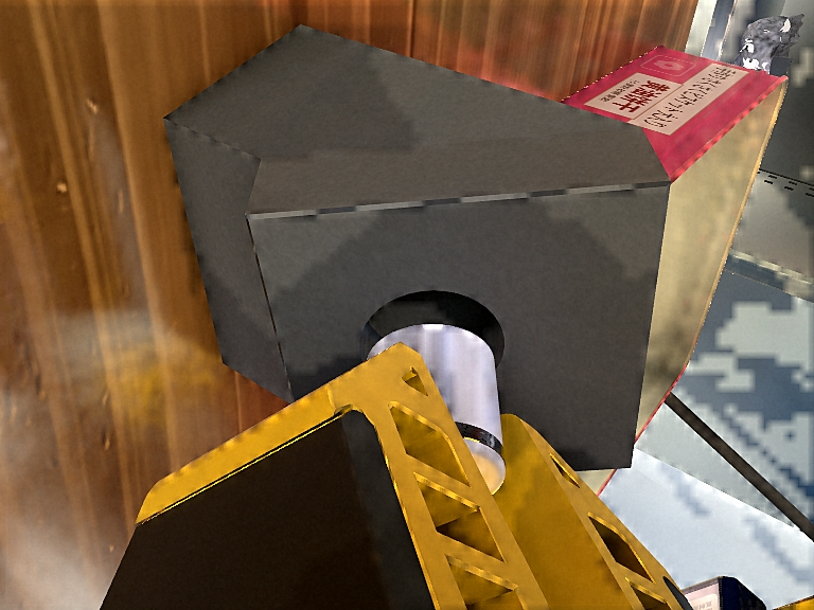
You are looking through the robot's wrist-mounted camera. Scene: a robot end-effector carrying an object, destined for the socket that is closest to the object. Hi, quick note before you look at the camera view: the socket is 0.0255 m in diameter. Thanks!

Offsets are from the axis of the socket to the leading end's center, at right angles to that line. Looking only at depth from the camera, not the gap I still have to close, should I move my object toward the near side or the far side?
Toward the far side.

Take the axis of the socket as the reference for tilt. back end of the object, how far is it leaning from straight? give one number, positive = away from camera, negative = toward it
+11°

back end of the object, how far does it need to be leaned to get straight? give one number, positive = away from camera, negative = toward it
-11°
